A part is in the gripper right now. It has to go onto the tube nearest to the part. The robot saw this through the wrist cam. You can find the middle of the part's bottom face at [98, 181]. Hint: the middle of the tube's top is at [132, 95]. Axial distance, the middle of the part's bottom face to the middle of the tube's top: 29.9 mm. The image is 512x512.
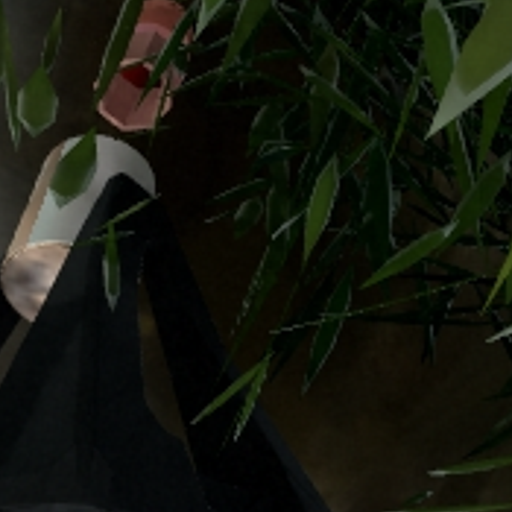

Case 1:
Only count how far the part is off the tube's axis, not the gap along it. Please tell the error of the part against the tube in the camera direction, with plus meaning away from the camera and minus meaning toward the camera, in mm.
+12 mm

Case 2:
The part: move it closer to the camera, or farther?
Closer

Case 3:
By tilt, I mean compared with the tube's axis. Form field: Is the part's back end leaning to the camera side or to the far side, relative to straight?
The back end leans 10° to the far side.

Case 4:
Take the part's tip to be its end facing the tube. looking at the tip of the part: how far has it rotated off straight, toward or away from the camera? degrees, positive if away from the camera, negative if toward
-10°

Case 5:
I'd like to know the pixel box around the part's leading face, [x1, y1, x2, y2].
[43, 133, 155, 224]

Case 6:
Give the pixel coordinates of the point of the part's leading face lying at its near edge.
[117, 137]

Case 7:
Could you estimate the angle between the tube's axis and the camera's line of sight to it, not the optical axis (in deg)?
20

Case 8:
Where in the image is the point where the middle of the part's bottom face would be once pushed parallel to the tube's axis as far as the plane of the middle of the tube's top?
[118, 133]

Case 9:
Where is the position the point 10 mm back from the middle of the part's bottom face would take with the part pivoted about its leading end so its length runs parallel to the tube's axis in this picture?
[90, 201]
